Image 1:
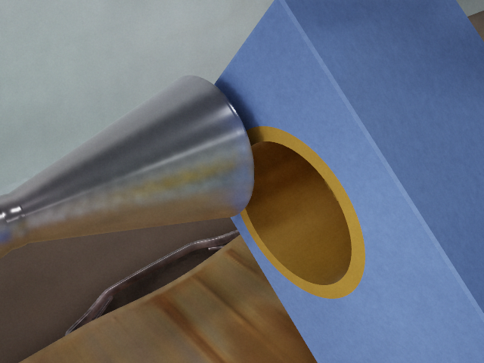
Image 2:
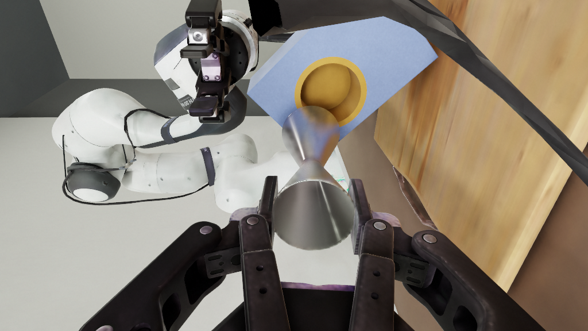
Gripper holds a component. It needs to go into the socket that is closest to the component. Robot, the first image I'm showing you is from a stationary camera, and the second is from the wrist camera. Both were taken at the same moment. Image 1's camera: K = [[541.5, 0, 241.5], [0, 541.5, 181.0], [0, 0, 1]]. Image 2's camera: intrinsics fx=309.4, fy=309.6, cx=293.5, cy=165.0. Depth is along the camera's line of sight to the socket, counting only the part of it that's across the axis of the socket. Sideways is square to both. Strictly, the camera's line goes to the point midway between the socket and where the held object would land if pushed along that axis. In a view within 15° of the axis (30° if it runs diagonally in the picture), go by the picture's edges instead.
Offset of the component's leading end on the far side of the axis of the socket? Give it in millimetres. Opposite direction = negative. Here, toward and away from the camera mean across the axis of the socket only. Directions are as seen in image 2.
20.5

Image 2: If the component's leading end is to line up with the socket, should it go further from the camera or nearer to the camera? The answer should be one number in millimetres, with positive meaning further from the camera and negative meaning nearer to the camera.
-20.5

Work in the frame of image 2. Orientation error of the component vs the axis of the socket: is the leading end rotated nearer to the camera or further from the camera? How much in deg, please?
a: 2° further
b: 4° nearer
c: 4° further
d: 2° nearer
c

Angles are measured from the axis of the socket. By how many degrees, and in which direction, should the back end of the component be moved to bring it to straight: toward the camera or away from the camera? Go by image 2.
4°, away from the camera

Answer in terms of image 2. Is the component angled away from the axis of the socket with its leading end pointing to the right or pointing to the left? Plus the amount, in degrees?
Right, 5°

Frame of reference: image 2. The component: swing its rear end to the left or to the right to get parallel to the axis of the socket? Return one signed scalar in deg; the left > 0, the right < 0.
-5

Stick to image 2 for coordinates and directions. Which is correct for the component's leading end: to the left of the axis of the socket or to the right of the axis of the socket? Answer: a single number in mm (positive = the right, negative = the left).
-27.5

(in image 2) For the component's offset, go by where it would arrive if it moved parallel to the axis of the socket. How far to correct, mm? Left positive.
-27.5 mm
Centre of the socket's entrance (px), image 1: [290, 215]
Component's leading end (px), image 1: [205, 148]
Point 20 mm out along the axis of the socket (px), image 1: [240, 245]
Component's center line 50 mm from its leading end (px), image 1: [59, 202]
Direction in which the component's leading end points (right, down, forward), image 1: [0.75, -0.33, 0.57]
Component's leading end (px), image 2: [310, 133]
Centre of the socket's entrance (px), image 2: [330, 94]
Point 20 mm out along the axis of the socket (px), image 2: [335, 102]
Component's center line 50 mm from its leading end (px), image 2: [311, 159]
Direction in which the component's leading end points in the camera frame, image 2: [0.04, -0.44, 0.90]
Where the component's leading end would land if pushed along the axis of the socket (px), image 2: [309, 130]
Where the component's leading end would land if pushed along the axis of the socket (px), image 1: [223, 139]

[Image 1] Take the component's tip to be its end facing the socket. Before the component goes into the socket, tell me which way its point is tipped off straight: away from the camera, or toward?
Away

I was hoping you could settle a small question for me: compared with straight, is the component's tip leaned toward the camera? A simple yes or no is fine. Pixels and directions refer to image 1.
No

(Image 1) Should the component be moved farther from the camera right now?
No
